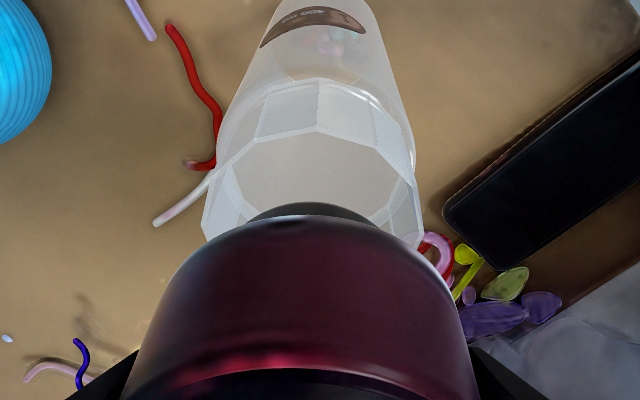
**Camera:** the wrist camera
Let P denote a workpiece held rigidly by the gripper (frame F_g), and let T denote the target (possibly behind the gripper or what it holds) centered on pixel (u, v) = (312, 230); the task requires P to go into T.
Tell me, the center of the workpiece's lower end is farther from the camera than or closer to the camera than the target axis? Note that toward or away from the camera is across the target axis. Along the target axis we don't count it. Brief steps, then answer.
Leading end at (312, 268), target at (312, 230)
Gap along the axis ≈ 5.8 mm
Pushed straight in, it lands at (313, 255)
Its miss has a component of 25.6 px farther from the camera
Scale that way ≈ 2.84 px/mm
Offset = 25.6 / 2.84 = 9.0 mm
Answer: Farther
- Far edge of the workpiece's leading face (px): (309, 328)
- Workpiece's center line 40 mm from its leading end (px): (305, 390)
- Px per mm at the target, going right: 3.6
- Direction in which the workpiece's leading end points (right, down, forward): [0.02, -0.52, 0.85]
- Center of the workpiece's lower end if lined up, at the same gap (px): (311, 242)
